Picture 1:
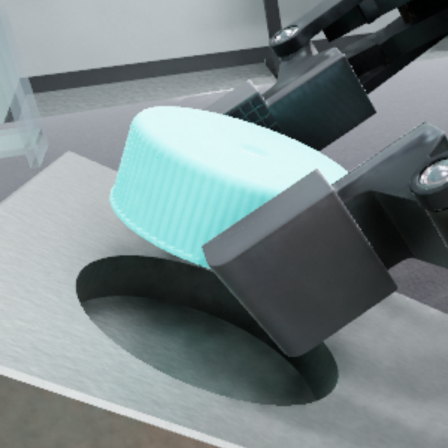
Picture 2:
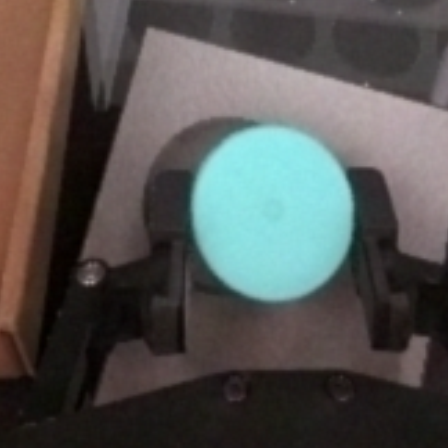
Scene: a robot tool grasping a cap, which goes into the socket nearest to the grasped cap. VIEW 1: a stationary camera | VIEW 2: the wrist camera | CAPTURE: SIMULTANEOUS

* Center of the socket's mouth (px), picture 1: (216, 324)
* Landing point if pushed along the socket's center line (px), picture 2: (264, 199)
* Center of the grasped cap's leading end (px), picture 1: (230, 227)
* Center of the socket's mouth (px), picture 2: (226, 204)

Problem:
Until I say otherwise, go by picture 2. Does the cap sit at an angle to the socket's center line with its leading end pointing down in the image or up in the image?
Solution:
Down

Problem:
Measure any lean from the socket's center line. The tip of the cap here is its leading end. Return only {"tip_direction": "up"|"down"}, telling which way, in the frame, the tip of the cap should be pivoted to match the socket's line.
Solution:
{"tip_direction": "up"}
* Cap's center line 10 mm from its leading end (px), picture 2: (272, 210)

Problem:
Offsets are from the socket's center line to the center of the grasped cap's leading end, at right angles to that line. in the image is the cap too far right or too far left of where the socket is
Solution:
too far right

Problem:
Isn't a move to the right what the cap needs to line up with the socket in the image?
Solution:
No
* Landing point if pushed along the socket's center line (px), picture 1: (199, 294)
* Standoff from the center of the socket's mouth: 12 mm
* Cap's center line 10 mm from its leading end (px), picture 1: (248, 167)

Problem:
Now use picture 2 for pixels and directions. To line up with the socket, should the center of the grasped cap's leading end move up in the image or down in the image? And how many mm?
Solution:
1 mm down

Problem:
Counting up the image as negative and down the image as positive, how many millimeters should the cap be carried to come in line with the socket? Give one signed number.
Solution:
+1 mm

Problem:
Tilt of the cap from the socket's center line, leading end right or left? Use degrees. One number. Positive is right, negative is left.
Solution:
1
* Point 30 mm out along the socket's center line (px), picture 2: (231, 229)
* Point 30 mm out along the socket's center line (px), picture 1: (300, 143)
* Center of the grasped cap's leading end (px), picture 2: (269, 208)

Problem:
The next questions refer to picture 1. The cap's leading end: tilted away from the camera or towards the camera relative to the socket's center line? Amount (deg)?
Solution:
4° away

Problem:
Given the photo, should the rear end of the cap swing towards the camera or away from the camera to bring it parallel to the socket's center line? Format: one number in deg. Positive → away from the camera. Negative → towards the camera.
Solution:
4
